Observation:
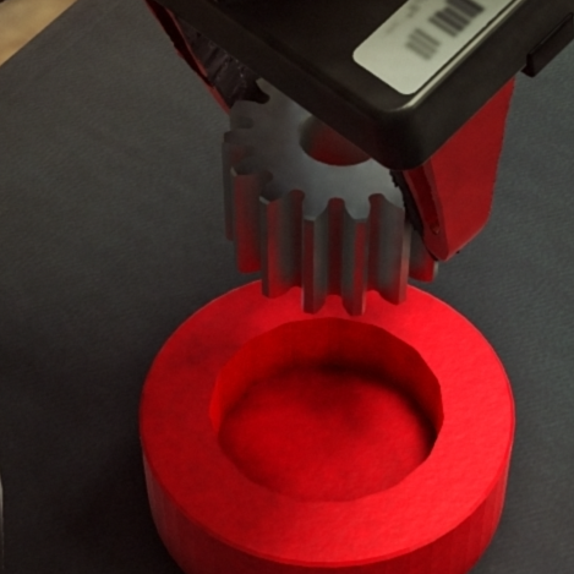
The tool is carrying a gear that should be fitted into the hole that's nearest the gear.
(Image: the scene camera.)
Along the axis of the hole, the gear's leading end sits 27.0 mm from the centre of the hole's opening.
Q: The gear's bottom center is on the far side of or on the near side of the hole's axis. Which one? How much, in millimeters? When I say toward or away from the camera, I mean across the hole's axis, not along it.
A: 20 mm to the far side
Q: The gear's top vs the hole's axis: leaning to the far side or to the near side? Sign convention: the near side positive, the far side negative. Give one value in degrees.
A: +1
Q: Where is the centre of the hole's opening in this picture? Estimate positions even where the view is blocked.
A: (327, 405)
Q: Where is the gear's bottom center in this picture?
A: (338, 232)
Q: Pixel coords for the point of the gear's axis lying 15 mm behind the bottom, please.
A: (339, 176)
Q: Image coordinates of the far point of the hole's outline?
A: (328, 317)
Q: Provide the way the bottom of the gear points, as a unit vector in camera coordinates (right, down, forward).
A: [-0.03, 0.65, 0.76]
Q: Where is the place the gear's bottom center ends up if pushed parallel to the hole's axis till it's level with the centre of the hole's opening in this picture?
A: (337, 325)
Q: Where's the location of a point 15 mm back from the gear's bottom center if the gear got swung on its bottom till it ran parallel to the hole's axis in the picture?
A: (339, 175)
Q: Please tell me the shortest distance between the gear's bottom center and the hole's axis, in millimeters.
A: 21
